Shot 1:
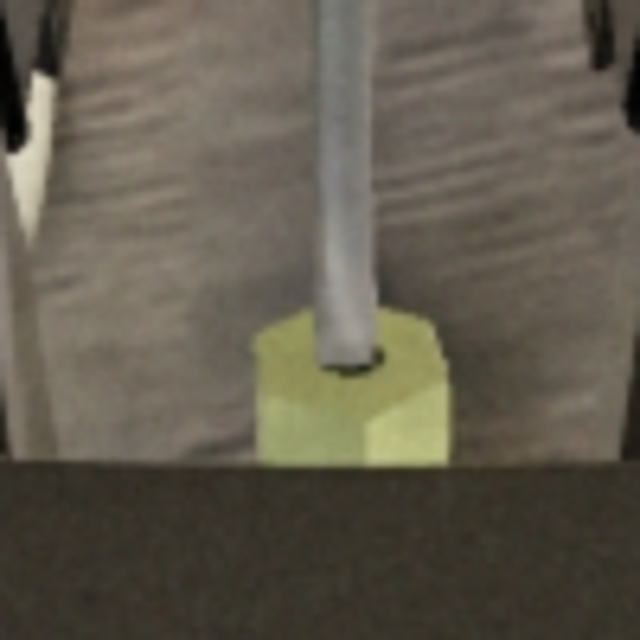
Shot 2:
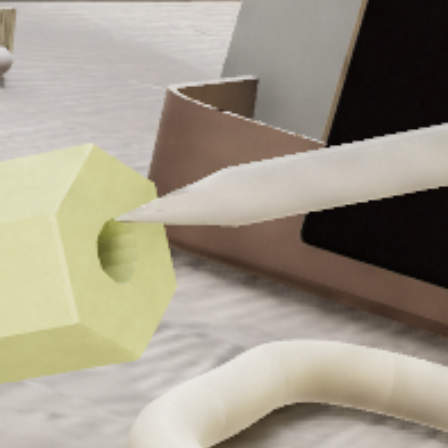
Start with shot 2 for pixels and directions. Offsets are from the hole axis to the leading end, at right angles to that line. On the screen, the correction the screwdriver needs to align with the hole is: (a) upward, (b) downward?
(b) downward
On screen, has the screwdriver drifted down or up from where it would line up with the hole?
Up
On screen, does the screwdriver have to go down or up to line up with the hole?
Down
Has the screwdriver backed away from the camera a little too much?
Yes
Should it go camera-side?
Yes.
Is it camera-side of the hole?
No.
